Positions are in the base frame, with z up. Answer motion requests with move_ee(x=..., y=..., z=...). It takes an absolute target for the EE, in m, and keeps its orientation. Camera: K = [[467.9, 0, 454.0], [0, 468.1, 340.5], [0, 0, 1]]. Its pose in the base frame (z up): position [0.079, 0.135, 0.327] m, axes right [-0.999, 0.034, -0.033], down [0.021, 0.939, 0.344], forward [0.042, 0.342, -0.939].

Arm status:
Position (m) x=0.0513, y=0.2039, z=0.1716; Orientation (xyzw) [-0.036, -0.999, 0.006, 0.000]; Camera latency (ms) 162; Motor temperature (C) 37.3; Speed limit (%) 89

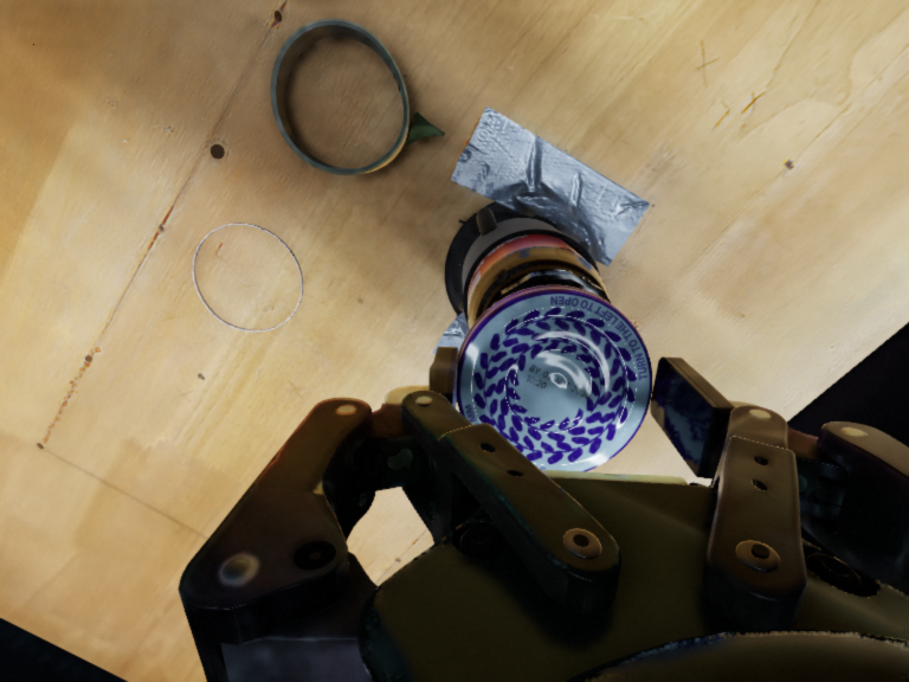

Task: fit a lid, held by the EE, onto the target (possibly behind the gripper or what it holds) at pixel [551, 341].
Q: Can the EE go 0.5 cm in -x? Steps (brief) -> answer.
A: Now at x=0.0513, y=0.2039, z=0.1716
Move by x=-0.0050, y=0.0000, z=0.0000
x: 0.0513 - 0.0050 = 0.0463
y: 0.2039 + 0.0000 = 0.2039
z: 0.1716 + 0.0000 = 0.1716
Answer: move_ee(x=0.0463, y=0.2039, z=0.1716)

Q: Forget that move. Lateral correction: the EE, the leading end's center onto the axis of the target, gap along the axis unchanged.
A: move_ee(x=0.0437, y=0.2052, z=0.1716)
